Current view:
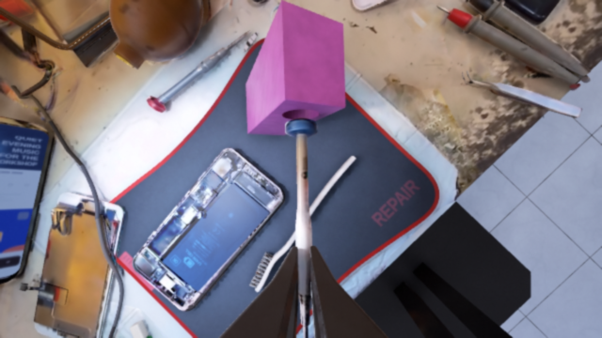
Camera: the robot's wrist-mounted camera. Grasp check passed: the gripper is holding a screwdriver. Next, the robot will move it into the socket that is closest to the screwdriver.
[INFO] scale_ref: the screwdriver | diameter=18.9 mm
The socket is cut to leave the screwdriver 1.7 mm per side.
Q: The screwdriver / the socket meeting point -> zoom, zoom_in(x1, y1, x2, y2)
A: zoom_in(220, 70, 410, 260)
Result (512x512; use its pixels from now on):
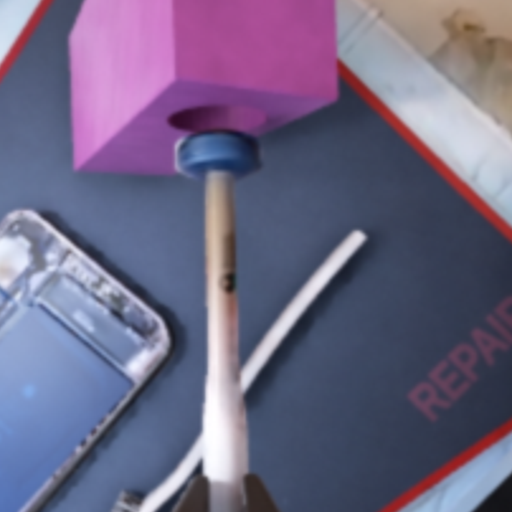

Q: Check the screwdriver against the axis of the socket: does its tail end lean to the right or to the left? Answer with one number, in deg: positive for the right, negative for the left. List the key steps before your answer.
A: Leading end at (218, 138)
50 mm back along its center line: (222, 374)
If it were straight, that would be at (226, 369)
The difference has a component of 3.9 px to the left
At about 4.74 px/mm, that's 3.9 / 4.74 = 0.8 mm
Its tail end leans asin(0.8 / 50) = 1° that way, so its leading end points to the right
Answer: -1

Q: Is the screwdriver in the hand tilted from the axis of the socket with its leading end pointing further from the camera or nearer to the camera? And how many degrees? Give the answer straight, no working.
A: Further, 7°

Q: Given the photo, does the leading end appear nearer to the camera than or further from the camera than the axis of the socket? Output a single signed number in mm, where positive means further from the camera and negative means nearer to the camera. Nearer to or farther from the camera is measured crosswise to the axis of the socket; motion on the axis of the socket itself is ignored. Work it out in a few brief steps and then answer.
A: Leading end at (218, 138), socket at (217, 120)
Gap along the axis ≈ 4.7 mm
Pushed straight in, it lands at (218, 116)
Its miss has a component of 4.0 px nearer to the camera
Scale that way ≈ 1.28 px/mm
Offset = 4.0 / 1.28 = 3.1 mm
Answer: -3.1

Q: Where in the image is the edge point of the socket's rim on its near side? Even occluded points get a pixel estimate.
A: (216, 104)

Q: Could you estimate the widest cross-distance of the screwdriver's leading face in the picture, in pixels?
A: 79 px

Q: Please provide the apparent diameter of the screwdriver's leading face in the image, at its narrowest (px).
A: 29 px

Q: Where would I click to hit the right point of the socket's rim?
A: (267, 118)

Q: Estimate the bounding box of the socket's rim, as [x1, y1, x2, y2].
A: [166, 104, 267, 133]

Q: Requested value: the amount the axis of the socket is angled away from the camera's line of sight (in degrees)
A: 75°

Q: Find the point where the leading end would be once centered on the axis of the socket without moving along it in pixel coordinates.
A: (217, 141)
